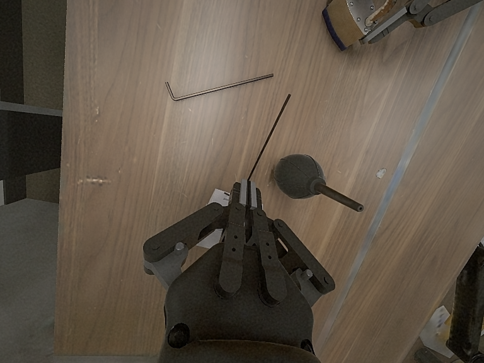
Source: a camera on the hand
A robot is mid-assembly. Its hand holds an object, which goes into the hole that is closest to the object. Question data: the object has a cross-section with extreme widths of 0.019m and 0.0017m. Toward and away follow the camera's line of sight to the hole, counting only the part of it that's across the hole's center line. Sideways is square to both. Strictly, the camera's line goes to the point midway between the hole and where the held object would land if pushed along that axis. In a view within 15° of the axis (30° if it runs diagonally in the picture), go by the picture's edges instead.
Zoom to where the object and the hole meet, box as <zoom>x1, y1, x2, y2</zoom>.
<zoom>160, 140, 260, 240</zoom>
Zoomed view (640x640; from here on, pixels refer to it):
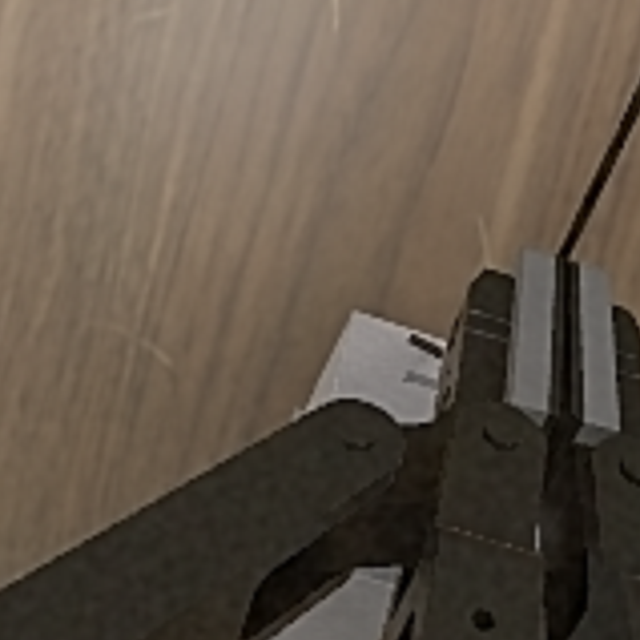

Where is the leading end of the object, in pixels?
(454, 366)

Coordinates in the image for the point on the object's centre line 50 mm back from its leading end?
(551, 146)

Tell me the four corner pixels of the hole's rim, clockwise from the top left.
(406, 369), (506, 402), (505, 412), (404, 380)

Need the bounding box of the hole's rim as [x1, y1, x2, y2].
[404, 369, 506, 412]

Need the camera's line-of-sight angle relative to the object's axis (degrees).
46°

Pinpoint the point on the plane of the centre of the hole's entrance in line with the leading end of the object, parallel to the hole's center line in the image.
(442, 385)

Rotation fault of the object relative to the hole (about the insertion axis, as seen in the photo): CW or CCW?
CW

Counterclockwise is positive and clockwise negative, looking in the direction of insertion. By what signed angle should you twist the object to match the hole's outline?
+15°

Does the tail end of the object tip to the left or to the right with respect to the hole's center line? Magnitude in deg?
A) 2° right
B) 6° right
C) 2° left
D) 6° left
D

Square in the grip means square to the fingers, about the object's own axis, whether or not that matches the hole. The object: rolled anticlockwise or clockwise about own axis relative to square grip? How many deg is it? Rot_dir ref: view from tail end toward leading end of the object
clockwise, 15°

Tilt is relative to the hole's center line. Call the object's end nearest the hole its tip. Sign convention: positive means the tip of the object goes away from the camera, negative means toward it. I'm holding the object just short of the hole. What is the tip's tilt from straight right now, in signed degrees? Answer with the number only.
-4

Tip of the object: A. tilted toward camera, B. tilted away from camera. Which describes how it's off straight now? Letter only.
A

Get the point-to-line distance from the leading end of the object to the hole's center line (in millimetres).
2.7 mm
